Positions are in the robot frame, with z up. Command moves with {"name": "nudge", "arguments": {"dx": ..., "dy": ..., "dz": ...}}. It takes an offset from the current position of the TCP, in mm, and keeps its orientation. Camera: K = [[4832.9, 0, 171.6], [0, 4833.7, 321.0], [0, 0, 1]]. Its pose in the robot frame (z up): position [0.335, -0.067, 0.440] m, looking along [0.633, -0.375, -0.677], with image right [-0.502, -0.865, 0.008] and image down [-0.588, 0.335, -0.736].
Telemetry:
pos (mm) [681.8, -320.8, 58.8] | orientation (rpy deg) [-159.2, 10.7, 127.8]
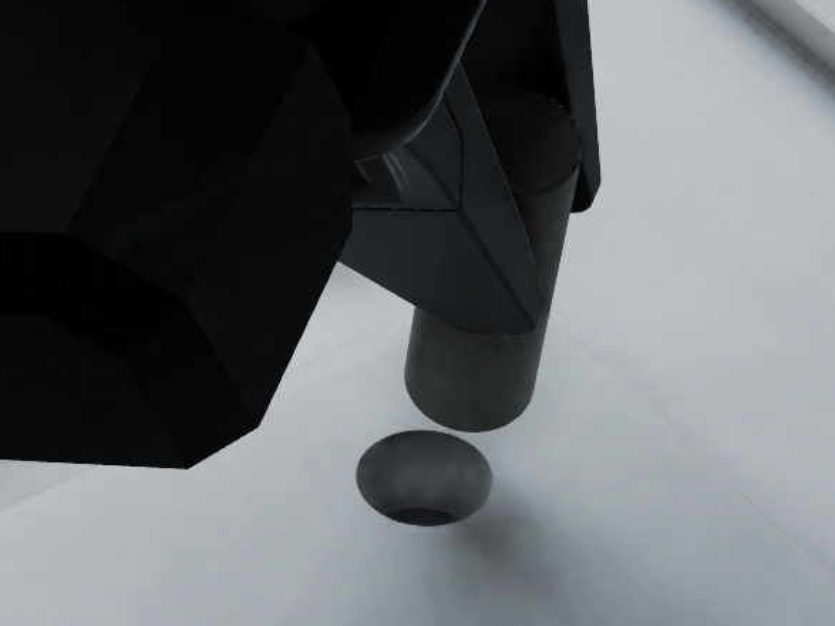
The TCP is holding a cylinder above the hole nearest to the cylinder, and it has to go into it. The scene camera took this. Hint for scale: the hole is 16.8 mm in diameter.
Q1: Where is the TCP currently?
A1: [681.8, -320.8, 58.8]
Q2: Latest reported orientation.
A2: [-159.2, 10.7, 127.8]
